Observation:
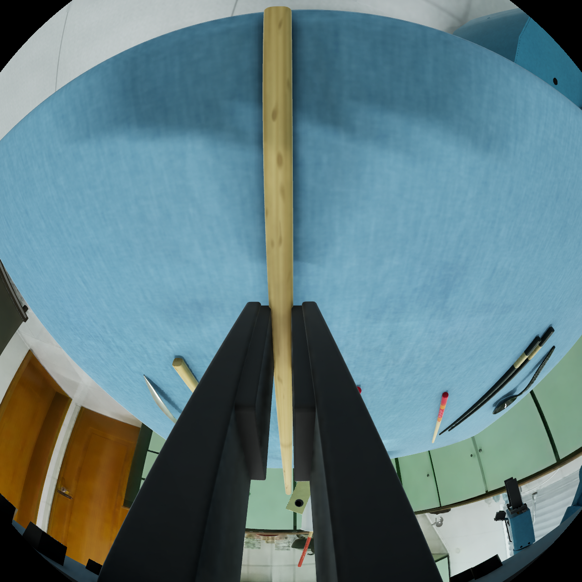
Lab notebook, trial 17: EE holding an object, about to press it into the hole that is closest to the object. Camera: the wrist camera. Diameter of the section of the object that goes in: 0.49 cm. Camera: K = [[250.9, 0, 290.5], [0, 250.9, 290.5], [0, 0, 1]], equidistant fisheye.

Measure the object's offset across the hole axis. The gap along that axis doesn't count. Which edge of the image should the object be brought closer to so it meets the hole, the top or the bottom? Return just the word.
bottom
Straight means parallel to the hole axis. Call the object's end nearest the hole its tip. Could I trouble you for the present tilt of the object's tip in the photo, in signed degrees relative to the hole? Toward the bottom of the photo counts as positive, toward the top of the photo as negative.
+16°
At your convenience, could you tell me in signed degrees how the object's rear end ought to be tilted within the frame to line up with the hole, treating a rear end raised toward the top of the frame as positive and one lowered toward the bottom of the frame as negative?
-16°
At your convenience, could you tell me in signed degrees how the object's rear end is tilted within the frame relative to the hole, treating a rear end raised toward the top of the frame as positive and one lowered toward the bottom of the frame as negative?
+16°
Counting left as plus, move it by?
-8.0 mm
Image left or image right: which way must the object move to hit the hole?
Image right
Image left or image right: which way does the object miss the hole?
Image left
